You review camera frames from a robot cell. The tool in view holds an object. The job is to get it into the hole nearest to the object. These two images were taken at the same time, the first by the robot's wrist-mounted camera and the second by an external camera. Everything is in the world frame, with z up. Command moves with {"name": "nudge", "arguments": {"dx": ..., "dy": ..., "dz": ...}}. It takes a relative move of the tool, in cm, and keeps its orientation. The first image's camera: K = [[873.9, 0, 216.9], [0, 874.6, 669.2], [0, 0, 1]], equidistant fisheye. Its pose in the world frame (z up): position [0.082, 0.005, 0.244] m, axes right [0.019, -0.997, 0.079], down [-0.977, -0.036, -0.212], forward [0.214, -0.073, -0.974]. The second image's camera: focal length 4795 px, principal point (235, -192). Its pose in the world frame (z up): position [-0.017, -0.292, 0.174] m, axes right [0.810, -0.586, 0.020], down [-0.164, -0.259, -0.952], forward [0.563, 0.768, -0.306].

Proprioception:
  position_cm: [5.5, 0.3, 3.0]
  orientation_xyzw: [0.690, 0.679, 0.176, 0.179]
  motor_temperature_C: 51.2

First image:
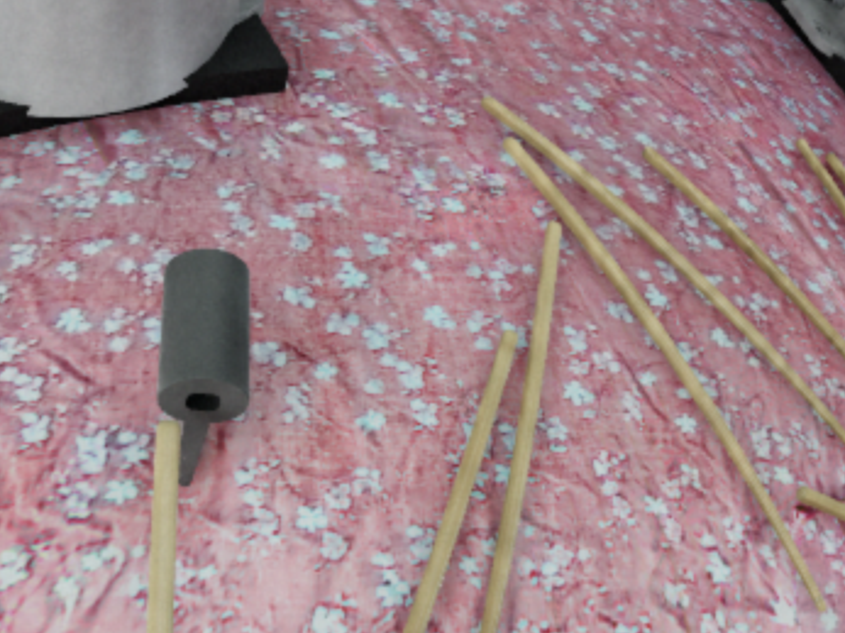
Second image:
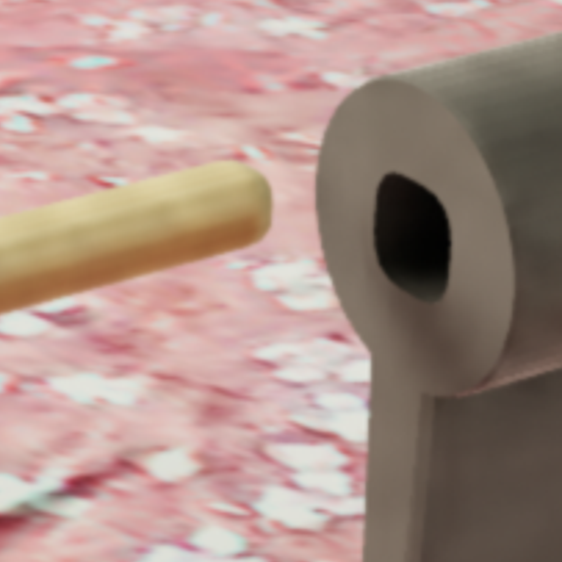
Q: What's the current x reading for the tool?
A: 5.5 cm
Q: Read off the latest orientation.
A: [0.690, 0.679, 0.176, 0.179]
